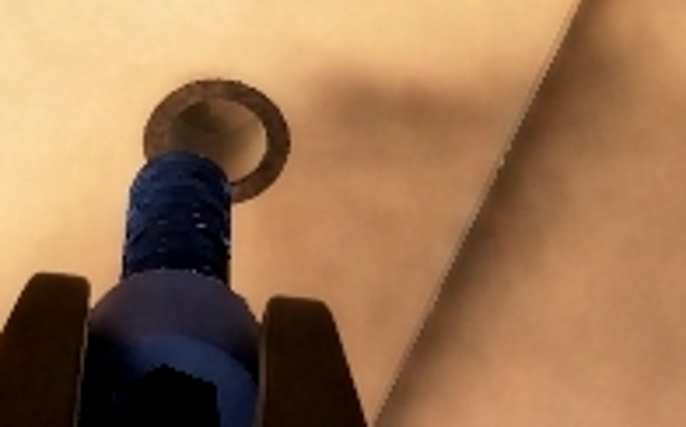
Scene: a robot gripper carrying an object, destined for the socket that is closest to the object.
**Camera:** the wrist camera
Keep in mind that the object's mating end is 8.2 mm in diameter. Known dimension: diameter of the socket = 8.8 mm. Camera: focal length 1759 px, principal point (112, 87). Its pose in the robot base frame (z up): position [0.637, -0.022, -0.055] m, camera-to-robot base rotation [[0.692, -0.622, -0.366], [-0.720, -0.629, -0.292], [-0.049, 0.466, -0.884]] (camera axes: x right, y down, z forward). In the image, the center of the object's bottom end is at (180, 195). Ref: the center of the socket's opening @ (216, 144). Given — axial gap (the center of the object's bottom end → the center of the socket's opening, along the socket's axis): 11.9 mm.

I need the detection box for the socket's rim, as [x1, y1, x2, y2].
[165, 99, 267, 187]
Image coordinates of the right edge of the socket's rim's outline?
(267, 144)
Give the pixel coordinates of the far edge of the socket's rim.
(215, 188)
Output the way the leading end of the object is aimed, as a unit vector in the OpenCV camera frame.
[0.06, -0.47, 0.88]
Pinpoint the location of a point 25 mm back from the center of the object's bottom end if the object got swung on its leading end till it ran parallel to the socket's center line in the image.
(175, 387)
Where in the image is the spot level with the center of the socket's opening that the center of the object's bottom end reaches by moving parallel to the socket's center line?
(182, 123)
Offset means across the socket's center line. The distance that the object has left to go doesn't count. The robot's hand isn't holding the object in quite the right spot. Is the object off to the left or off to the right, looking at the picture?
It's off to the left.
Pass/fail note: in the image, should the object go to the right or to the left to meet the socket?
To the right
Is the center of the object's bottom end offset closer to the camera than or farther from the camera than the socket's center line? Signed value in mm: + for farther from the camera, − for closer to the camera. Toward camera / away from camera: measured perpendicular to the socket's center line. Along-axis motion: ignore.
-2
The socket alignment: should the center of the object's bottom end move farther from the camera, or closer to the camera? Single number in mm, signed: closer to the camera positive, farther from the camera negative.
-2
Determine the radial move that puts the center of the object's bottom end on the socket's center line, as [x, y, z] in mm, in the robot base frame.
[0.6, -3.5, 0.0]
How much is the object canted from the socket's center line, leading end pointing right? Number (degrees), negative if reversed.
1
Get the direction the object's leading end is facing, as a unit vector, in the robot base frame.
[0.01, 0.00, -1.00]
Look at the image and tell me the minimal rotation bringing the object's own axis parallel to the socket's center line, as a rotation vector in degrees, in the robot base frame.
[0, 1, 0]
